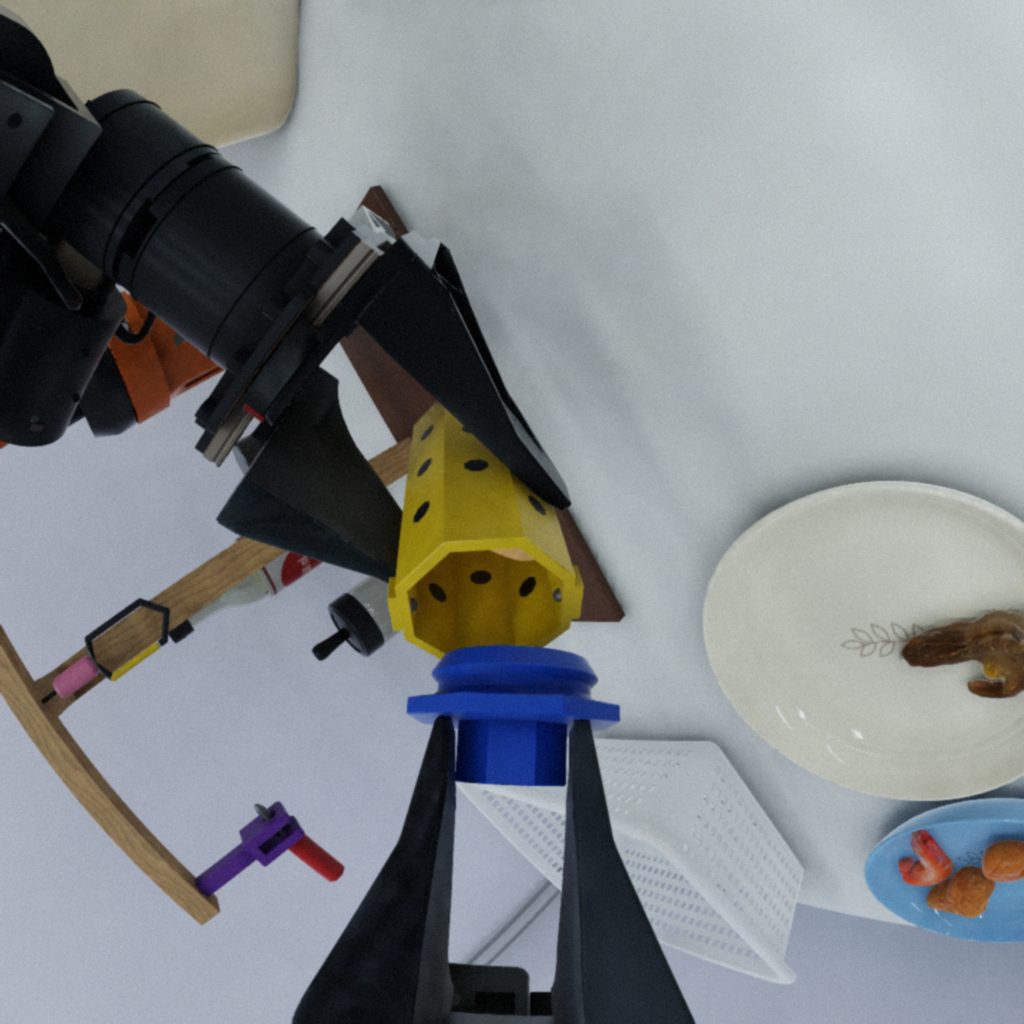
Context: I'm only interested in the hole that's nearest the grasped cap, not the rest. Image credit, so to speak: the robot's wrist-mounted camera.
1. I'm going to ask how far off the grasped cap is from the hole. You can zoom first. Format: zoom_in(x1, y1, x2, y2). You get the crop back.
zoom_in(360, 440, 720, 800)
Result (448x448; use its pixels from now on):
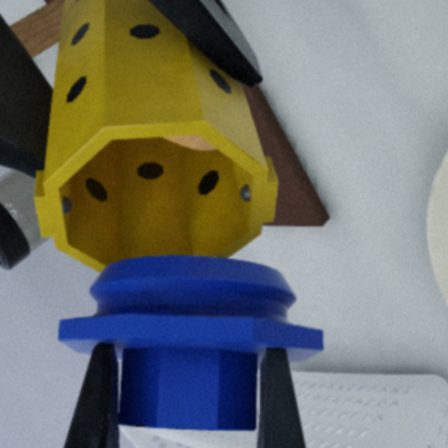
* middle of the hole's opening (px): (158, 212)
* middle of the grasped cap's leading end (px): (193, 277)
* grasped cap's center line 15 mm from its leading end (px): (190, 354)
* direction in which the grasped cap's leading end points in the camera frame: [0.04, -0.88, 0.48]
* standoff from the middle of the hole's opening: 19 mm
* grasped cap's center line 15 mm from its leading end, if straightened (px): (202, 340)
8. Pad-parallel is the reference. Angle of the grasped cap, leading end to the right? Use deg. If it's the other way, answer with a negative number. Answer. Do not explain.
0
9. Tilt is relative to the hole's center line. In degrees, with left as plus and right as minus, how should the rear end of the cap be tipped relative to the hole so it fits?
-10°
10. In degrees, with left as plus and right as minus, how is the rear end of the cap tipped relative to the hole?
+10°
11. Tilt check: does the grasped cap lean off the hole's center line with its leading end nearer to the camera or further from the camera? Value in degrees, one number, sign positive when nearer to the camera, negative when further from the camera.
28
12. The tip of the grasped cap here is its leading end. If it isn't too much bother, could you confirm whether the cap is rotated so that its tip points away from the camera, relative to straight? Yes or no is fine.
No
